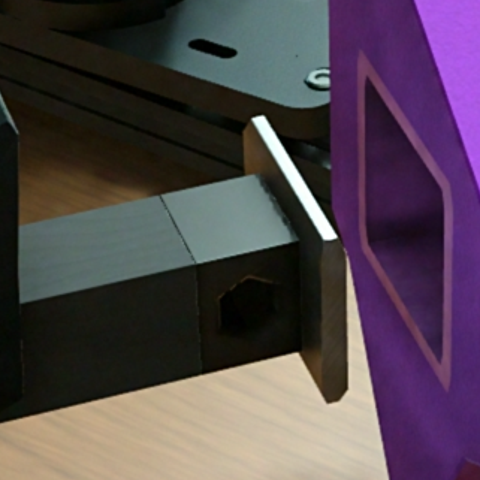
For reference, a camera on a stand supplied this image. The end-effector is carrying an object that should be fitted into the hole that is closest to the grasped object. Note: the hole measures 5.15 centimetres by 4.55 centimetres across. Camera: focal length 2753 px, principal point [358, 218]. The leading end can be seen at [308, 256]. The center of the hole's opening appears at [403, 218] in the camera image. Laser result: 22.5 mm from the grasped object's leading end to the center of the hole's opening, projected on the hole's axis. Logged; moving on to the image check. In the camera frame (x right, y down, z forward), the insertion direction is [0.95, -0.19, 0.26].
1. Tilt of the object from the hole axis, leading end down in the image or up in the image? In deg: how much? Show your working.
Leading end at [308, 256]
50 mm back along its center line: [83, 307]
If it were straight, that would be at [81, 301]
The difference has a component of 6.5 px down in the image
At about 4.76 px/mm, that's 6.5 / 4.76 = 1.4 mm
Its rear end leans asin(1.4 / 50) = 2° that way, so its leading end points up in the image
=> 2° up
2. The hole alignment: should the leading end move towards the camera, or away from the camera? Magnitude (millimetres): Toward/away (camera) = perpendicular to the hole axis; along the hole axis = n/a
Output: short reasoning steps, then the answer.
Leading end at [308, 256], hole at [403, 218]
Gap along the axis ≈ 22.5 mm
Pushed straight in, it lands at [407, 236]
Its miss has a component of 0.6 px towards the camera
Scale that way ≈ 1.27 px/mm
Offset = 0.6 / 1.27 = 0.5 mm
=> 0.5 mm away
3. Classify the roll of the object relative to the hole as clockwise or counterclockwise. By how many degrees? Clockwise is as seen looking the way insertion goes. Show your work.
Across its leading end, its midline runs from [306, 173] to [310, 334]
Matched to the hole, that would run from [305, 171] to [311, 336]
So it's rolled about 2° clockwise
=> 2° clockwise
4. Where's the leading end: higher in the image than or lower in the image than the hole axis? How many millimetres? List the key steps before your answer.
Leading end at [308, 256], hole at [403, 218]
Gap along the axis ≈ 22.5 mm
Pushed straight in, it lands at [407, 236]
Its miss has a component of 18.3 px down in the image
Scale that way ≈ 4.6 px/mm
Offset = 18.3 / 4.6 = 4.0 mm
=> 4.0 mm lower
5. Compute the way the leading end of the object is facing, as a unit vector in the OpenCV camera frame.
[0.94, -0.21, 0.27]
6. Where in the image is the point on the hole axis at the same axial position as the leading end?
[304, 238]
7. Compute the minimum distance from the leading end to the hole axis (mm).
4.0
